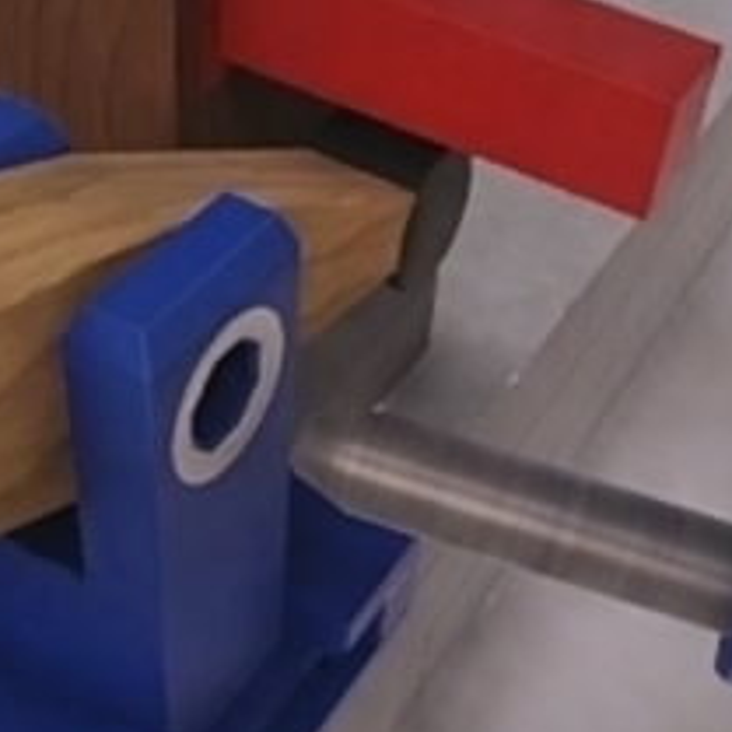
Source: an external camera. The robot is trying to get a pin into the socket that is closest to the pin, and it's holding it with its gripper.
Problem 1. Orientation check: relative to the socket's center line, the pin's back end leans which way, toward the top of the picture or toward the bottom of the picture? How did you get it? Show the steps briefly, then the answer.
Leading end at (301, 441)
30 mm back along its center line: (688, 566)
If it were straight, that would be at (668, 619)
The difference has a component of 57.8 px toward the top of the picture
At about 14.07 px/mm, that's 57.8 / 14.07 = 4.1 mm
Its back end leans asin(4.1 / 30) = 8° that way, so its leading end points toward the bottom of the picture
So: Up
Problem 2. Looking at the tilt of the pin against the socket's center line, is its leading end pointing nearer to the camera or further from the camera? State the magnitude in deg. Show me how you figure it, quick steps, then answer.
If it were straight, the pin would be seen about 70° from end-on
It's seen about 78° from end-on
Its back end leans 78 - 70 = 8° further from the camera, so its leading end points nearer to the camera
So: 8 deg nearer
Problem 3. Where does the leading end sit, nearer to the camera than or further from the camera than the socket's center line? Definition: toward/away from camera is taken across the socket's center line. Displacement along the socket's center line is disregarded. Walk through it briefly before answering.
Leading end at (301, 441), socket at (229, 395)
Gap along the axis ≈ 8.0 mm
Pushed straight in, it lands at (210, 398)
Its miss has a component of 15.7 px nearer to the camera
Scale that way ≈ 5.28 px/mm
Offset = 15.7 / 5.28 = 3.0 mm
So: Nearer
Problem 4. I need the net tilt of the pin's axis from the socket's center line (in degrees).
11
